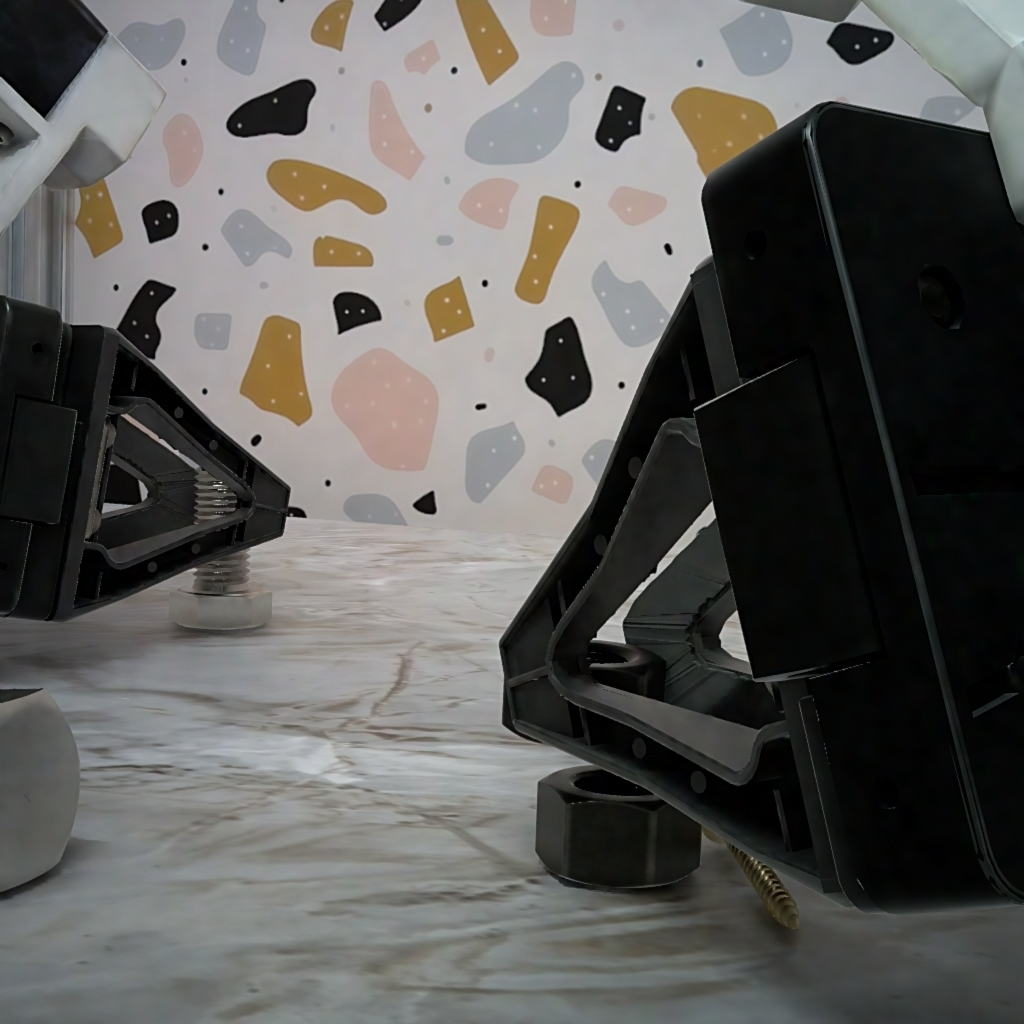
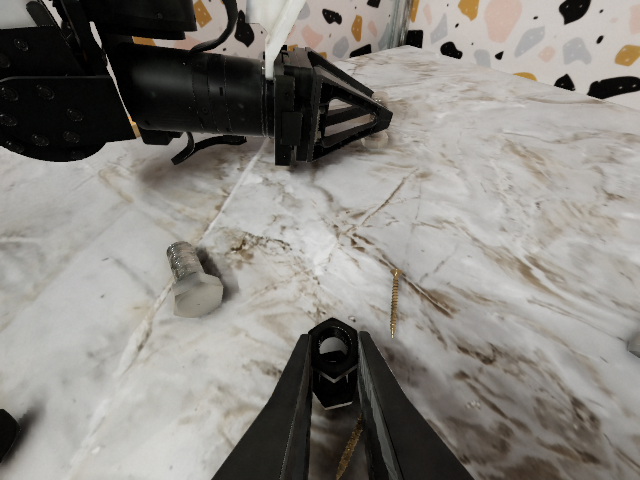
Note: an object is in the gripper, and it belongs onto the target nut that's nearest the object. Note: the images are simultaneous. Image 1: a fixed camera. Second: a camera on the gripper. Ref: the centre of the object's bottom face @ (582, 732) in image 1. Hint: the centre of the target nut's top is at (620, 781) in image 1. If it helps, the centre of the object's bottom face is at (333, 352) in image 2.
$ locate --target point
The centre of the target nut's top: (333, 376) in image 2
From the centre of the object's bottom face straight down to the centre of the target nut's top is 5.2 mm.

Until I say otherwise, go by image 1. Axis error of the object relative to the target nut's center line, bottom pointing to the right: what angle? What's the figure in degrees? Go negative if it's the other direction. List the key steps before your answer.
Bottom at (582, 732)
10 mm back along its center line: (586, 664)
If it were straight, that would be at (585, 664)
The difference has a component of 1.0 px to the right
At about 6.95 px/mm, that's 1.0 / 6.95 = 0.1 mm
Its upper end leans asin(0.1 / 10) = 1° that way, so its bottom points to the left
So: -1

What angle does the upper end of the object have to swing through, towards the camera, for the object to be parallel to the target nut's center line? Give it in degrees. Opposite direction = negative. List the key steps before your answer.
If it were straight, the object would be seen about 77° from end-on
It's seen about 75° from end-on
Its upper end leans 77 - 75 = 2° nearer to the camera, so its bottom points further from the camera
So: -2

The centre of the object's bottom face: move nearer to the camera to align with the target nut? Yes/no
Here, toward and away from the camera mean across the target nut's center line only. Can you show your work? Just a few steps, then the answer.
Bottom at (582, 732), target nut at (620, 781)
Gap along the axis ≈ 5.2 mm
Pushed straight on, it lands at (581, 768)
Its miss has a component of 11.9 px further from the camera
Scale that way ≈ 1.75 px/mm
Offset = 11.9 / 1.75 = 6.8 mm
So: yes
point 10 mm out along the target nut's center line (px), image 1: (623, 711)
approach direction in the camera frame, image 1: [-0.03, 1.00, 0.08]
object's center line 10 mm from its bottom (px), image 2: (333, 346)
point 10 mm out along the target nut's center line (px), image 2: (333, 372)
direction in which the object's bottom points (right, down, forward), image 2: [0.05, 0.61, 0.79]
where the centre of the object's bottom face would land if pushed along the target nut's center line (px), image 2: (333, 355)
